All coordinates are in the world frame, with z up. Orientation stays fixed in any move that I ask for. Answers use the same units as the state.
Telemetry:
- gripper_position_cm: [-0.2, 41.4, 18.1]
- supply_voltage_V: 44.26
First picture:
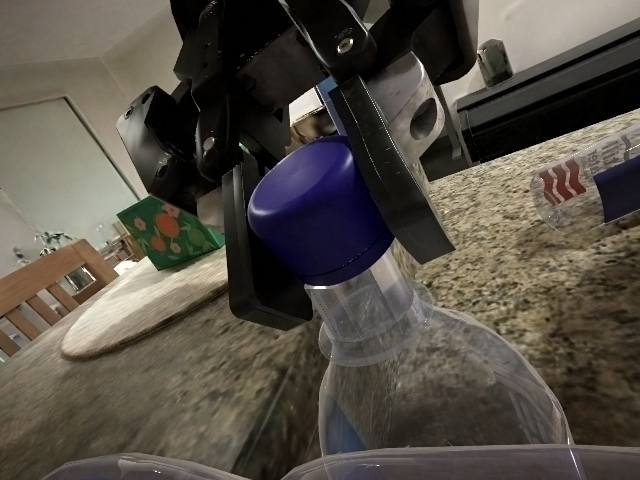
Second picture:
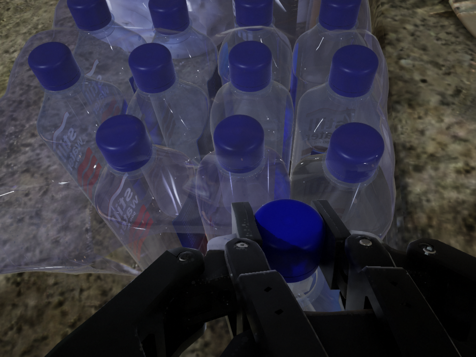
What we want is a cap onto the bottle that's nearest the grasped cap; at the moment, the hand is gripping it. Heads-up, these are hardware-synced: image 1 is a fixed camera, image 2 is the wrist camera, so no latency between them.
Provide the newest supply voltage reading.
44.26 V
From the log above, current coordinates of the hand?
[-0.2, 41.4, 18.1]
